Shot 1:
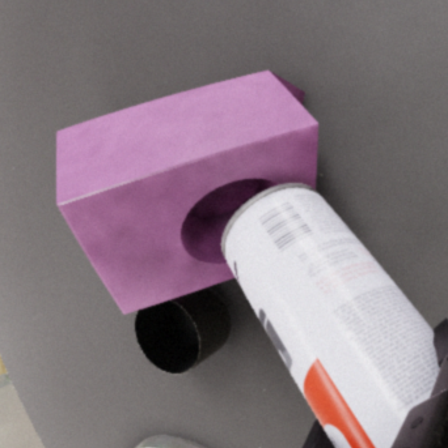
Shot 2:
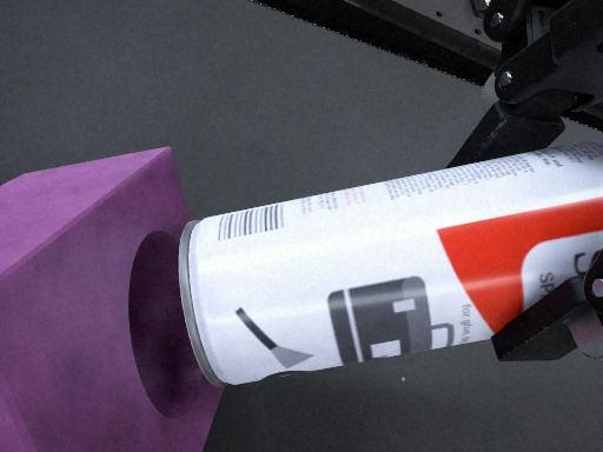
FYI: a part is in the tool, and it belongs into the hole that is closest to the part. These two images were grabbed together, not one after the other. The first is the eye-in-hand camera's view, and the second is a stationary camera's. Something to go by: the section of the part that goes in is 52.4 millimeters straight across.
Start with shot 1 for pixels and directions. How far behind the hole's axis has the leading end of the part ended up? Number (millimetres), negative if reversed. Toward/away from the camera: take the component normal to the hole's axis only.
+6.1

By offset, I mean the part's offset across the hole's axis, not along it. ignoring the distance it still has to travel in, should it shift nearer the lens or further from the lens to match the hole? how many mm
nearer the lens, 6.1 mm

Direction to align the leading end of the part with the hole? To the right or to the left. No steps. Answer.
left

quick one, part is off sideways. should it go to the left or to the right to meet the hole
to the left

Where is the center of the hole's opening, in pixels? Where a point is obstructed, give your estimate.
(237, 224)

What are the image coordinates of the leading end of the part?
(272, 227)

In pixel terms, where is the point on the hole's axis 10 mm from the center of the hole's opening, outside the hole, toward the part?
(245, 240)

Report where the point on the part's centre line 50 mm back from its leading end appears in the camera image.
(330, 310)

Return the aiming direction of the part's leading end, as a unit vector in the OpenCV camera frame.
[-0.42, -0.63, 0.65]

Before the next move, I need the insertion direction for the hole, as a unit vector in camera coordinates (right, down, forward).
[-0.35, -0.66, 0.66]

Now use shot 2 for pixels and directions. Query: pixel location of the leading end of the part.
(206, 302)

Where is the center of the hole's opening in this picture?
(172, 322)

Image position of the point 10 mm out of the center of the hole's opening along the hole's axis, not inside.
(205, 317)

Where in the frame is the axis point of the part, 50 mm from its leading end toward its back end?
(363, 272)

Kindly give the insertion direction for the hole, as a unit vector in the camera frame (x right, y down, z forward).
[-0.98, 0.16, 0.15]

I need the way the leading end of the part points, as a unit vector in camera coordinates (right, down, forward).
[-0.98, 0.19, 0.08]

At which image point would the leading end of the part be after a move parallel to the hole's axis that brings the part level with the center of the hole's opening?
(188, 305)

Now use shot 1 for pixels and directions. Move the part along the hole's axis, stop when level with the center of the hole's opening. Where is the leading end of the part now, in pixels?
(267, 218)

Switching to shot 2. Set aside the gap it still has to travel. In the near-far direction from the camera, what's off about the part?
It's too far from the camera.
